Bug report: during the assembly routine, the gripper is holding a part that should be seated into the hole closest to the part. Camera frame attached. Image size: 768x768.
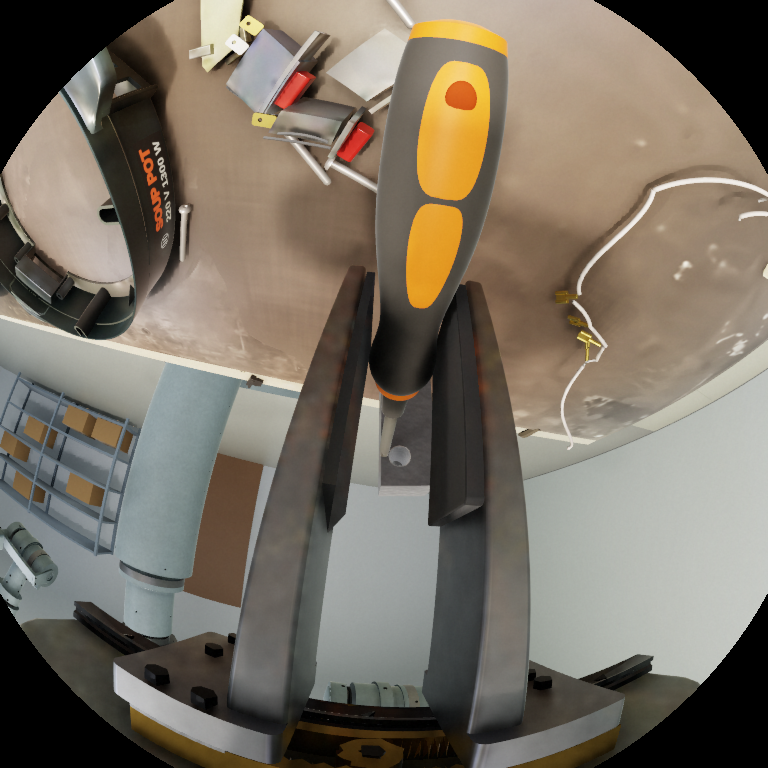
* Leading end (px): (383, 455)
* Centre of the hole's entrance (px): (399, 456)
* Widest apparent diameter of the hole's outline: 21 px
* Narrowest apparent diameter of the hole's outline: 20 px
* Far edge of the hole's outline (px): (402, 446)
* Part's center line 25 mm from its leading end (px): (387, 434)
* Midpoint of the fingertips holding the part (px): (409, 316)
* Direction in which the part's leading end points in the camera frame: [-0.08, 0.57, 0.82]
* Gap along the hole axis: 0 mm
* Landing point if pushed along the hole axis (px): (383, 455)
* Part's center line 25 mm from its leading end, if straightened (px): (385, 440)
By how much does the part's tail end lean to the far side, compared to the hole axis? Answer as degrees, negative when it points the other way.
7
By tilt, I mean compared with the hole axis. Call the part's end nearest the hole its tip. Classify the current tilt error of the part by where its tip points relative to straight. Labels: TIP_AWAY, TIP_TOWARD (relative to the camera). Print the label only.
TIP_TOWARD
